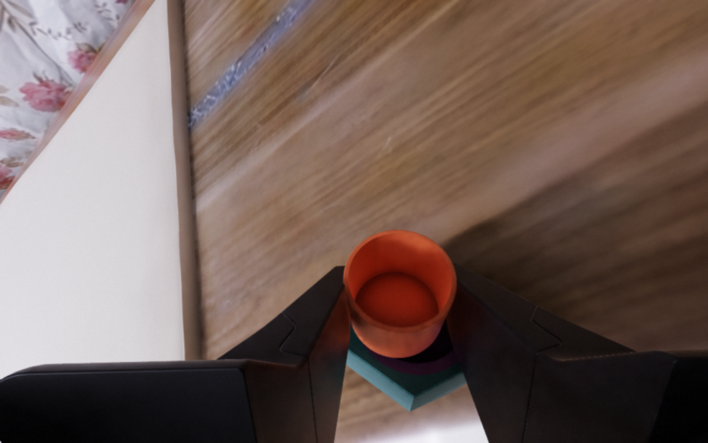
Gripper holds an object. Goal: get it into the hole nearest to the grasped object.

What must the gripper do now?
Shift the object 5.7 mm to the right and 1.9 mm further from the camera. Then push it straight in.
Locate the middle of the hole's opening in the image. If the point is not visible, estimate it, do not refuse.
(414,310)
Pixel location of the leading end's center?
(395,311)
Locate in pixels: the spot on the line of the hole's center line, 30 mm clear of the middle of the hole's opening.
(421,262)
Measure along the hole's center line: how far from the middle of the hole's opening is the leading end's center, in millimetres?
1.6 mm
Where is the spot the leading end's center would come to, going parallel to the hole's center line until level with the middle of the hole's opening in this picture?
(395,313)
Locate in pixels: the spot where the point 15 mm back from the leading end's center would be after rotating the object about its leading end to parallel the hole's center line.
(396,290)
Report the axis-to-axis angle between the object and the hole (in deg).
2.2
